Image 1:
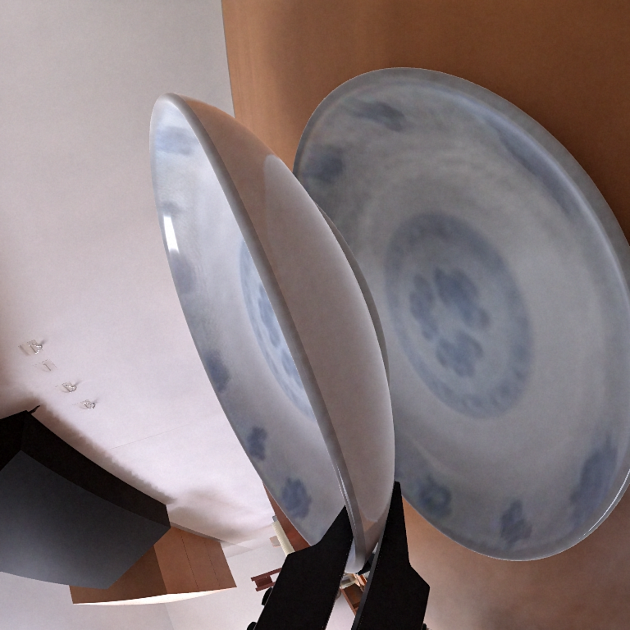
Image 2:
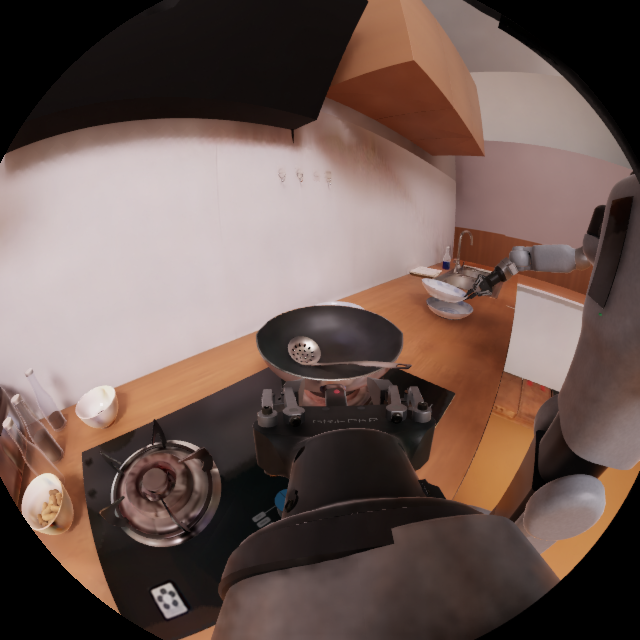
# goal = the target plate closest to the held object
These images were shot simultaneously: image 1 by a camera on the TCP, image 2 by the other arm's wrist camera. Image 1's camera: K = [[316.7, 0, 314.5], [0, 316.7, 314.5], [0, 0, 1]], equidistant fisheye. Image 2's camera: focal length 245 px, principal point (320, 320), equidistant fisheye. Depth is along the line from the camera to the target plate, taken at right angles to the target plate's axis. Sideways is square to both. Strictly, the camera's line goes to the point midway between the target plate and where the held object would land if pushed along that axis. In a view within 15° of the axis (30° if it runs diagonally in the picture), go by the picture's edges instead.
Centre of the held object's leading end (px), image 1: (294, 319)
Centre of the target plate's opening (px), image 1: (383, 349)
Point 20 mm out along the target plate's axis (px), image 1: (339, 368)
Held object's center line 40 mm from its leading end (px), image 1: (214, 351)
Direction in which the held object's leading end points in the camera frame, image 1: [0.84, -0.34, 0.43]
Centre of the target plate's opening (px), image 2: (449, 304)
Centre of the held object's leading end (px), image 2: (442, 296)
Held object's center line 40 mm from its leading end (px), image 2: (445, 287)
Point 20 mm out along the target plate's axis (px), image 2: (450, 299)
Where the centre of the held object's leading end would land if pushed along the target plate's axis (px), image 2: (441, 302)
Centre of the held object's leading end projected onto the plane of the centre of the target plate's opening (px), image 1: (339, 303)

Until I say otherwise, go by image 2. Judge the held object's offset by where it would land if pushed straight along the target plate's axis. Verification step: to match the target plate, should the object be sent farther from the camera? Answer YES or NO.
NO

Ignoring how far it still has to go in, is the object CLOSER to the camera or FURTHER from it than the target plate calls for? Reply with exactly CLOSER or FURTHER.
FURTHER

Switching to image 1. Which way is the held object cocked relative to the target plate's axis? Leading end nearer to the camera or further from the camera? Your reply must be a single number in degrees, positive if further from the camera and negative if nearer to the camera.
9

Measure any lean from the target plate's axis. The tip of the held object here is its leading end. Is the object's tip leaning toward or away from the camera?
It's leaning away from the camera.

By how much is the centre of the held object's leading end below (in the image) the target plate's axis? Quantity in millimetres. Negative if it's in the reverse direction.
-26.3

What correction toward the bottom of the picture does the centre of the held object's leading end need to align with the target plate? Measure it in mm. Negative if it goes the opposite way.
26.3
